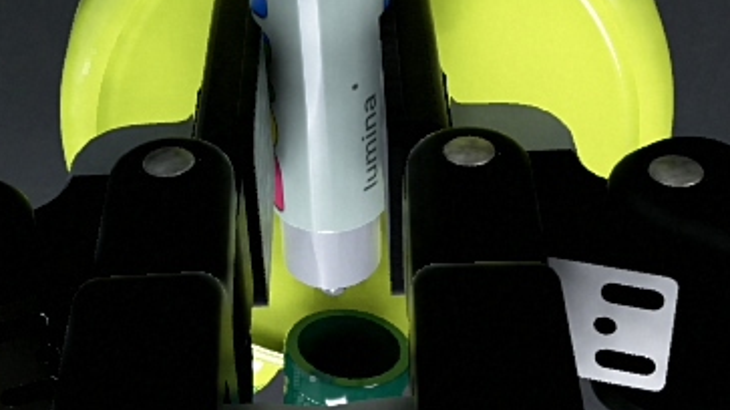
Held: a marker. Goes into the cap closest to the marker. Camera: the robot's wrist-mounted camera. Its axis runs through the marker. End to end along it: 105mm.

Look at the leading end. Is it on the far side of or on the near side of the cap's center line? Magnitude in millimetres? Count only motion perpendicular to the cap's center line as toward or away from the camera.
3 mm to the far side
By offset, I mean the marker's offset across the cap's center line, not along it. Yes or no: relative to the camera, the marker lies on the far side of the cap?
Yes
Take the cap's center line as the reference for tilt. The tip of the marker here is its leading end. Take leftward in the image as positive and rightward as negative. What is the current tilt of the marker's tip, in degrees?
-7°
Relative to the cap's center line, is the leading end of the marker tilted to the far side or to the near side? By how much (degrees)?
12° to the far side
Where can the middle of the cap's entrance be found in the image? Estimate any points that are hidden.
(349, 346)
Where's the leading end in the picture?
(333, 291)
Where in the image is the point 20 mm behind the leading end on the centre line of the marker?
(328, 186)
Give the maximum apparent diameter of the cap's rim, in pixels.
104
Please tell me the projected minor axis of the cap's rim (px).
62
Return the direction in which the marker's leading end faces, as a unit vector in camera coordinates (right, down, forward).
[0.02, 0.72, 0.69]
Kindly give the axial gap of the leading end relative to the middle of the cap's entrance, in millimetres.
7
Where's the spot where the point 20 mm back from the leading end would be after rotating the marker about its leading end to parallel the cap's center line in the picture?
(348, 169)
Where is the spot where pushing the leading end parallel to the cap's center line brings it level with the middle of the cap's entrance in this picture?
(328, 332)
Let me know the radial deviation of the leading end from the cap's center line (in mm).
4
